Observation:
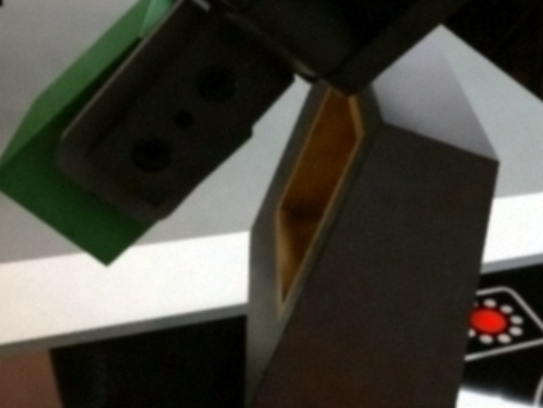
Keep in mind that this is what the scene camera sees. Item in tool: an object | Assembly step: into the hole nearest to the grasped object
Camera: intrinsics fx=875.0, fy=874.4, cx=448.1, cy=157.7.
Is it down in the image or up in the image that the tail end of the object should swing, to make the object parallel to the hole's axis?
down
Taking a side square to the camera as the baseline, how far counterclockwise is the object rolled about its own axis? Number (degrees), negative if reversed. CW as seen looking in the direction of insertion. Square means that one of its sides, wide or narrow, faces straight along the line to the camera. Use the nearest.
-22
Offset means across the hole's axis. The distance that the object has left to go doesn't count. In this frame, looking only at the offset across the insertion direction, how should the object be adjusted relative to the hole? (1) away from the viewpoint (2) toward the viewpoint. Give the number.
1
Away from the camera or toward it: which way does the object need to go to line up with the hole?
away
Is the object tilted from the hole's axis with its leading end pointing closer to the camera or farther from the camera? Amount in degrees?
farther, 11°
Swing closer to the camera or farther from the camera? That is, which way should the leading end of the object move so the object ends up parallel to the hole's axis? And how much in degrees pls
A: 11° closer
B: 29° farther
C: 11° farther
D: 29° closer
A
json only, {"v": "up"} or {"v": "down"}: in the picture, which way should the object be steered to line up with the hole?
{"v": "up"}
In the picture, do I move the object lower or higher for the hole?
Move it higher in the picture.
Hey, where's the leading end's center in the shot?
[186, 159]
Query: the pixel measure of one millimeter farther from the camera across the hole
1.0
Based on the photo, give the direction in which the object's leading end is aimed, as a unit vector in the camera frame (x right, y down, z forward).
[0.63, 0.63, 0.45]
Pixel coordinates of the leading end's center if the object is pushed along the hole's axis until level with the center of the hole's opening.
[315, 198]
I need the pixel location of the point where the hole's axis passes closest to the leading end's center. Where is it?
[189, 140]
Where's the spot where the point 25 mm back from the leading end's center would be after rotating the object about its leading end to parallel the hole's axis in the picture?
[56, 119]
